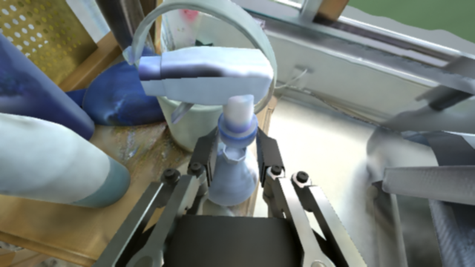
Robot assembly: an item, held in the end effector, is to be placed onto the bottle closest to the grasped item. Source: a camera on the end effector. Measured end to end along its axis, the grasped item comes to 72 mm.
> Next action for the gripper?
Tilt the item's top 7° right, pivoting on its lower end. Shift the item 3 mm right. Then guide it straight on.

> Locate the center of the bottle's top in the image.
[235, 149]

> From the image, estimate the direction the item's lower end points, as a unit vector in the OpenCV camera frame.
[-0.01, 0.52, 0.86]

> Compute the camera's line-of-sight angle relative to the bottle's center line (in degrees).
25

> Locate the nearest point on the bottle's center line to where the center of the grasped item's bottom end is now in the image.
[240, 132]

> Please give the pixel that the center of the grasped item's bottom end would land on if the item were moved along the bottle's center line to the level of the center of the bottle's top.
[233, 148]

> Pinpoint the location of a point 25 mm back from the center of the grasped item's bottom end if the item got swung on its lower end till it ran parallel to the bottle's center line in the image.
[242, 115]
